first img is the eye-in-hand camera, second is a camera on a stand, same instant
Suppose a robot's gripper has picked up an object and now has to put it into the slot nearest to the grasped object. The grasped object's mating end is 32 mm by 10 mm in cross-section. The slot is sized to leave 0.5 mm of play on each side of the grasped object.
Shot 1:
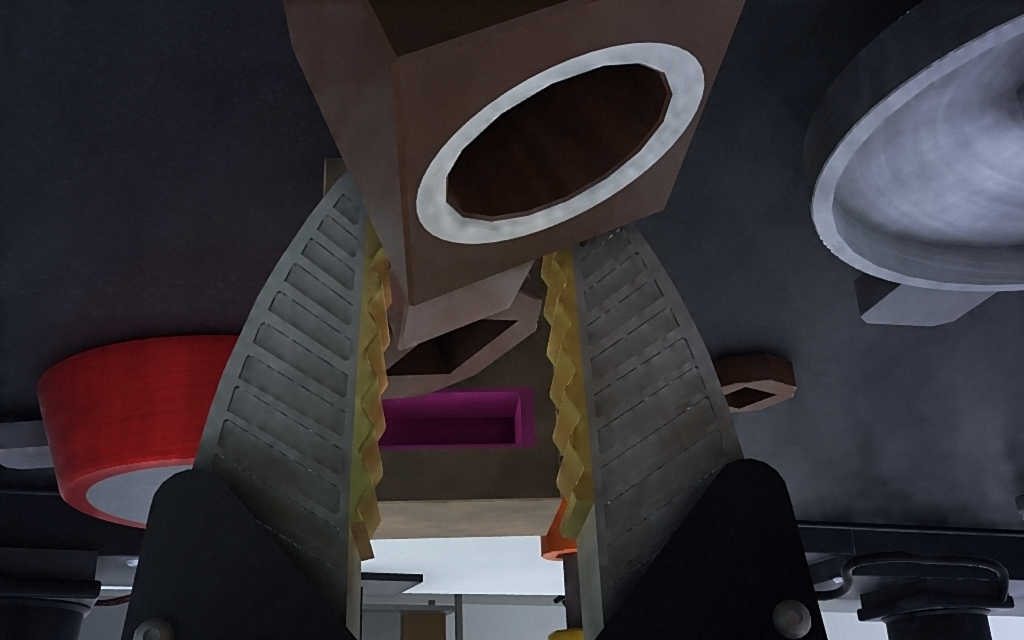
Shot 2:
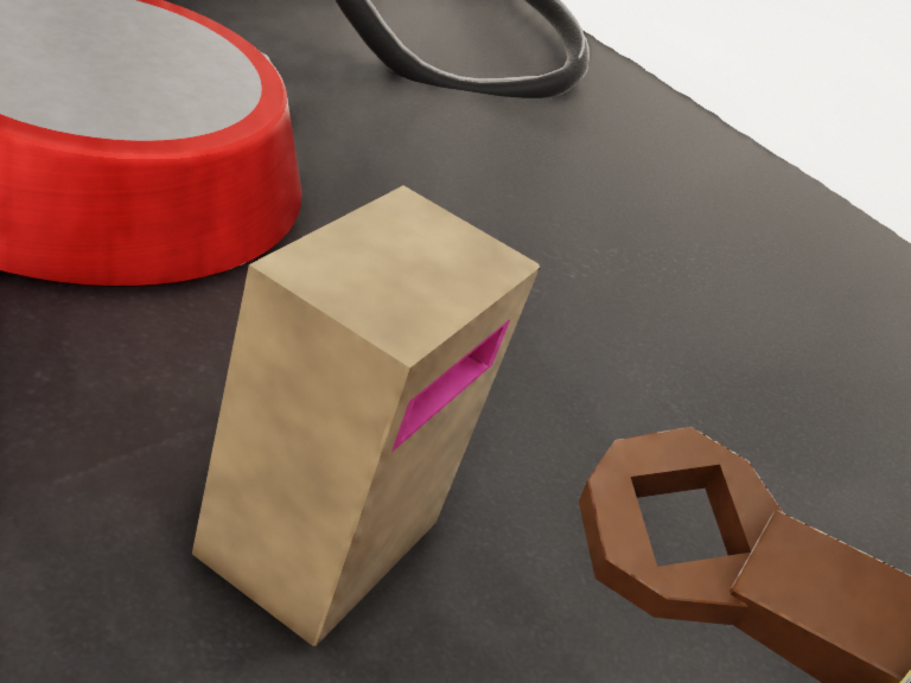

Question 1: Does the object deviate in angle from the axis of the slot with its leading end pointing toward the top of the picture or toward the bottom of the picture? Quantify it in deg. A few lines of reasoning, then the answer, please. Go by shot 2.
Leading end at (596, 471)
50 mm back along its center line: (847, 628)
If it were straight, that would be at (846, 630)
The difference has a component of 1.6 px toward the top of the picture
At about 5.85 px/mm, that's 1.6 / 5.85 = 0.3 mm
Its back end leans asin(0.3 / 50) = 0° that way
=> 0°
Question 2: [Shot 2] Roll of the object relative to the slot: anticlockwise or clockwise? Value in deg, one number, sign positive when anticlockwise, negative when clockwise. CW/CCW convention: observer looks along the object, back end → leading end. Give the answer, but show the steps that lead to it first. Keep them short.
Across its leading end, its midline runs from (578, 497) to (614, 445)
Matched to the slot, that would run from (582, 489) to (610, 453)
So it's rolled about 22° anticlockwise
=> +22
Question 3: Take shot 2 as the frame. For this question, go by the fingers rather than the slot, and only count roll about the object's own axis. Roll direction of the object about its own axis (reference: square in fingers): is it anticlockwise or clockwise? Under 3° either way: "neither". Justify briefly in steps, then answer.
Across its leading end, its midline runs from (578, 497) to (614, 445)
Square in the fingers, that would run from (582, 489) to (610, 453)
So it's rolled about 22° anticlockwise
=> anticlockwise
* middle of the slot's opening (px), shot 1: (439, 418)
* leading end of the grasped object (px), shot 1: (437, 361)
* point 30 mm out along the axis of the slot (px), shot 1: (440, 366)
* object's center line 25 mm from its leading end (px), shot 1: (437, 303)
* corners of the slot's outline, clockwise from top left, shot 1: (358, 393), (520, 391), (522, 443), (357, 446)
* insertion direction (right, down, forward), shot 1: [-0.07, 0.39, 0.92]
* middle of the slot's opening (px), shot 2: (454, 381)
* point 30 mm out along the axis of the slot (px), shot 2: (587, 466)
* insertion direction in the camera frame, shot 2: [-0.82, -0.51, 0.28]
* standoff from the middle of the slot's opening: 31.9 mm
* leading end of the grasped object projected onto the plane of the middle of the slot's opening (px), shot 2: (455, 381)
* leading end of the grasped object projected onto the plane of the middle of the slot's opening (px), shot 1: (437, 417)
